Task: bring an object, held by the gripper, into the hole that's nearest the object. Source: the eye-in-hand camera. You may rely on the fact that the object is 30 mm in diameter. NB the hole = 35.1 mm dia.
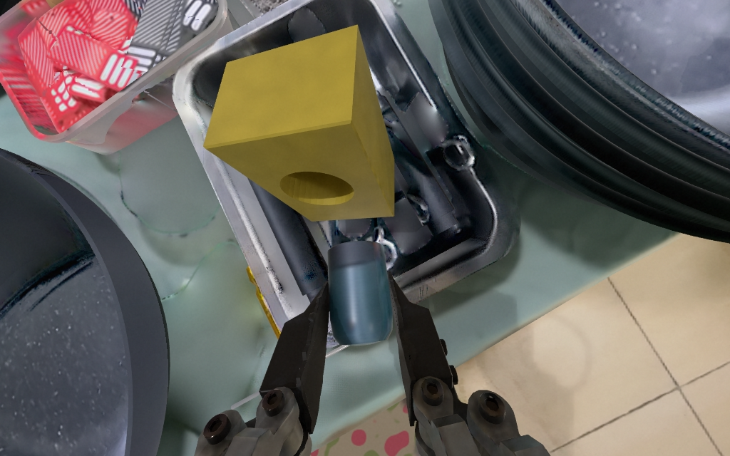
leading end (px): [355, 249]
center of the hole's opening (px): [317, 190]
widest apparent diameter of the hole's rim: 75 px
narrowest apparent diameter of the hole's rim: 32 px
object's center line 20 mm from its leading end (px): [359, 287]
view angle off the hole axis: 64 degrees
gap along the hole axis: 24.0 mm
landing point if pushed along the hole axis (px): [357, 207]
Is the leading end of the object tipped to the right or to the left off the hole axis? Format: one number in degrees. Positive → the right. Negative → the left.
-7
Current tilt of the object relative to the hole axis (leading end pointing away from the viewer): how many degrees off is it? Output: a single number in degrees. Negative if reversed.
5
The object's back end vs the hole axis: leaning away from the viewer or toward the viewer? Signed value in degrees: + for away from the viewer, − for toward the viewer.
-5
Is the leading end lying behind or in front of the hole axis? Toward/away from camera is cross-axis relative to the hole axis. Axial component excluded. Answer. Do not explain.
behind
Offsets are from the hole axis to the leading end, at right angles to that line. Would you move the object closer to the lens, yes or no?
Yes
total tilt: 9 degrees
